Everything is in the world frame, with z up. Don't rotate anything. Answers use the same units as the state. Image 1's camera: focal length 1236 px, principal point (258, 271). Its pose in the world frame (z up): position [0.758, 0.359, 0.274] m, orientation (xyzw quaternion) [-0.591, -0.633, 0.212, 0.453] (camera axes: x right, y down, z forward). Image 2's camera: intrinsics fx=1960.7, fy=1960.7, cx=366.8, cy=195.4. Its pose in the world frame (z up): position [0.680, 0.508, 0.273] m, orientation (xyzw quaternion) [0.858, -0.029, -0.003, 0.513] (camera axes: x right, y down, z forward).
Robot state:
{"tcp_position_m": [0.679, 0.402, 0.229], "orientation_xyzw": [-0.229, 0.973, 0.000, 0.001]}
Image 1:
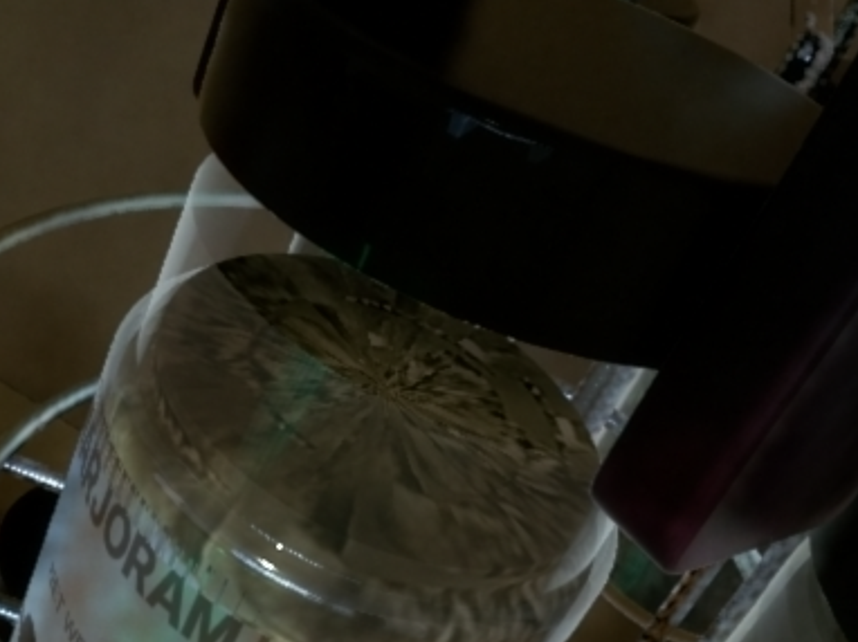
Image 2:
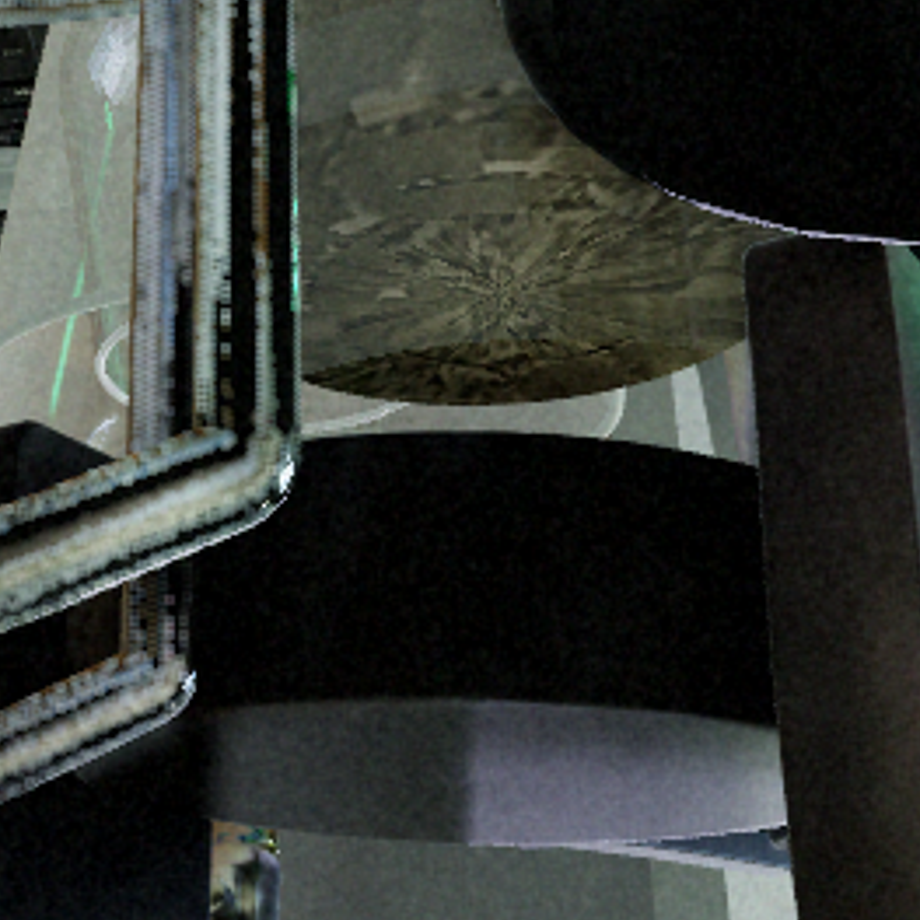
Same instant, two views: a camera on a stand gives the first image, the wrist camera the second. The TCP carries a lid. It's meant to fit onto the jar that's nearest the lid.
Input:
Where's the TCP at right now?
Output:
[0.679, 0.402, 0.229]
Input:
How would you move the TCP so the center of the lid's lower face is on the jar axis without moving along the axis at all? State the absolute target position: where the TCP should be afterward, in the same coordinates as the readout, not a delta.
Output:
[0.682, 0.400, 0.229]
